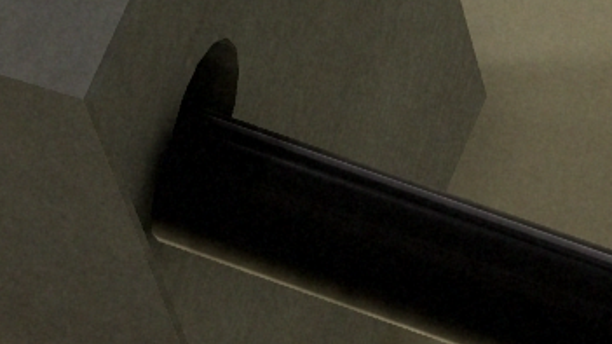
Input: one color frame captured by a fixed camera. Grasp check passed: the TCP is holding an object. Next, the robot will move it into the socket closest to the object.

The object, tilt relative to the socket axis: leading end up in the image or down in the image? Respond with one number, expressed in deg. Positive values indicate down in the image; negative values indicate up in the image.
-2

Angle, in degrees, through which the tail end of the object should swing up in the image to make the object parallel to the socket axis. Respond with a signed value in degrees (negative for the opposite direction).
2

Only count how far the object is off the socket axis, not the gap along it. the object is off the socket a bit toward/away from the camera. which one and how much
toward, 4.2 mm

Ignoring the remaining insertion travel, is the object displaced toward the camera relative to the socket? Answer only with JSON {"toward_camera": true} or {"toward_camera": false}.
{"toward_camera": true}
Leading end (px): (181, 174)
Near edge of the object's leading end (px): (160, 168)
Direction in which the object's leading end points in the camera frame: [-0.91, -0.31, 0.29]
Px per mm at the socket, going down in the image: 12.1
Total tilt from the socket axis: 3°
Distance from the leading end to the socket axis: 6.5 mm
